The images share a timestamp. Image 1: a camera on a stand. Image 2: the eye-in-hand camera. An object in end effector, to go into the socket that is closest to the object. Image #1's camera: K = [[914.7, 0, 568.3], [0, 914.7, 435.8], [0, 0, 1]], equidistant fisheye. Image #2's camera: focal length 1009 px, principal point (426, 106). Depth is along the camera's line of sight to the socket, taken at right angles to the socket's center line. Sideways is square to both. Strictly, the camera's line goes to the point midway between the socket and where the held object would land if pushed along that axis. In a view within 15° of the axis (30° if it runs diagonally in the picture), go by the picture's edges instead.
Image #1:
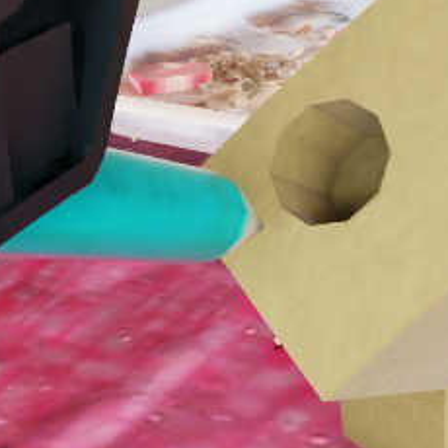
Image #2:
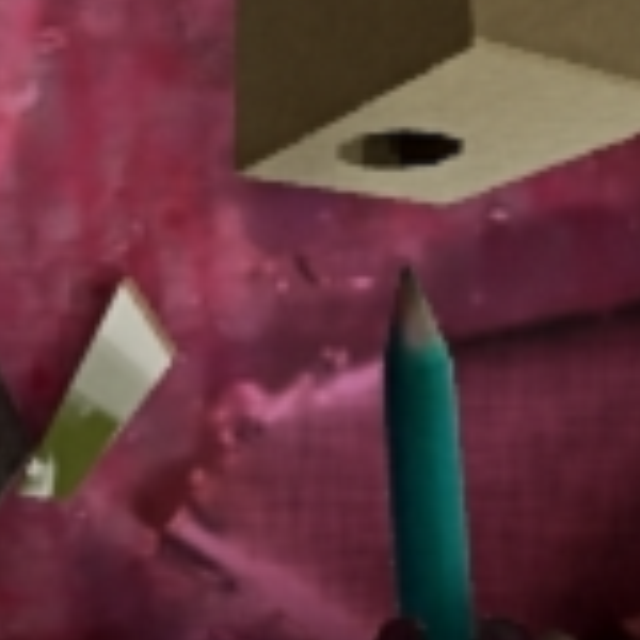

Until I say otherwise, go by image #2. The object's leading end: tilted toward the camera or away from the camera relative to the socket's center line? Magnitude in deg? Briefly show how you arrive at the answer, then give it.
If it were straight, the object would be seen about 79° from end-on
It's seen about 82° from end-on
Its tail end leans 82 - 79 = 3° away from the camera, so its leading end points toward the camera
Answer: Toward, 3°
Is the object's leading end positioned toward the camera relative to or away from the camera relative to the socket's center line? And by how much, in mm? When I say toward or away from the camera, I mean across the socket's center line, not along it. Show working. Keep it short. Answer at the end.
Image #2: leading end at (406, 267), socket at (399, 150)
Image #1: leading end at (259, 226), socket at (328, 161)
Let g be the gap along the axis, d the offset away from image #2's camera, and s the offset to the right in image #2
s ≈ 0.2 mm
In image #2 it looks 11.4 mm out along the axis: 0.95 g + 0.3 d = 11.4
In image #1 it looks 7.3 mm across the axis (down is positive): 0.98 d - 0.22 s = 7.3
Solving: g = 9.6 mm, d = 7.5 mm
Answer: Away, 7.5 mm
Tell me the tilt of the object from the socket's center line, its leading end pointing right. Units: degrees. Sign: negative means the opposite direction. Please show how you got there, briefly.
Leading end at (406, 267)
30 mm back along its center line: (429, 604)
If it were straight, that would be at (421, 608)
The difference has a component of 8.1 px right
At about 11.33 px/mm, that's 8.1 / 11.33 = 0.7 mm
Its tail end leans asin(0.7 / 30) = 1° that way, so its leading end points left
Answer: -1
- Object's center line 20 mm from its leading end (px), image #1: (113, 206)
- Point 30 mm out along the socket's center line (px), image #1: (136, 74)
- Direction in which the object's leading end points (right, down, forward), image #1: [0.17, -0.14, 0.98]
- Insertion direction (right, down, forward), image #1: [0.18, -0.08, 0.98]
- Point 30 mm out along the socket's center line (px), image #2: (414, 492)
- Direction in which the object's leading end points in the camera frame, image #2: [-0.07, -0.95, 0.29]
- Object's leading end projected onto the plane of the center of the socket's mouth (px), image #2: (402, 173)
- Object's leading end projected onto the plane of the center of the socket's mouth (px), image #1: (309, 240)
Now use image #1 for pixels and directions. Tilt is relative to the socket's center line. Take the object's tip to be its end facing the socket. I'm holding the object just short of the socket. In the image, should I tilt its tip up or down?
Down
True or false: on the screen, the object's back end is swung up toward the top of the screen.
False
